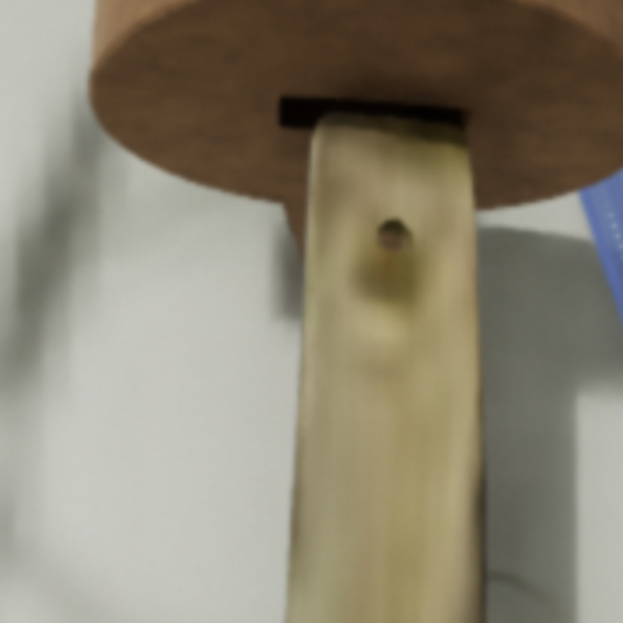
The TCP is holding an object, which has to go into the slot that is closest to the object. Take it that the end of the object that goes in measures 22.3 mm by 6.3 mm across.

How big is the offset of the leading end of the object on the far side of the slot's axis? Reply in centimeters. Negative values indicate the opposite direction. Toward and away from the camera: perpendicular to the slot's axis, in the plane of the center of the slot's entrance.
-0.21

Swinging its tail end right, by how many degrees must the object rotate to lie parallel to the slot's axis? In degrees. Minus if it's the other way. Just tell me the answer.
1

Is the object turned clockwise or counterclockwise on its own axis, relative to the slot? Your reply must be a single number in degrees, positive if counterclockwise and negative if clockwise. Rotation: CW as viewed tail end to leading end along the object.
-5

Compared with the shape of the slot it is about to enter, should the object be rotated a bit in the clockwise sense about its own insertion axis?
No

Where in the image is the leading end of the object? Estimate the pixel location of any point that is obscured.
(391, 124)

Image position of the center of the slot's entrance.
(373, 117)

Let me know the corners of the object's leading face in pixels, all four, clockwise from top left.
(323, 106), (466, 125), (456, 143), (317, 124)

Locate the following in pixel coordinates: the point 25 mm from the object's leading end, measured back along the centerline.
(385, 279)

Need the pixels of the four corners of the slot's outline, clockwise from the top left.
(278, 95), (473, 109), (462, 140), (278, 127)

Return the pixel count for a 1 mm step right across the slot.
7.1

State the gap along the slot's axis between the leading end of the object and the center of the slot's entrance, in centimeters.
0.21

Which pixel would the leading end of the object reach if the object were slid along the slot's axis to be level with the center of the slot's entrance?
(391, 111)

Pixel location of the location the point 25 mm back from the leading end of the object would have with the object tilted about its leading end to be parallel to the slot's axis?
(390, 280)
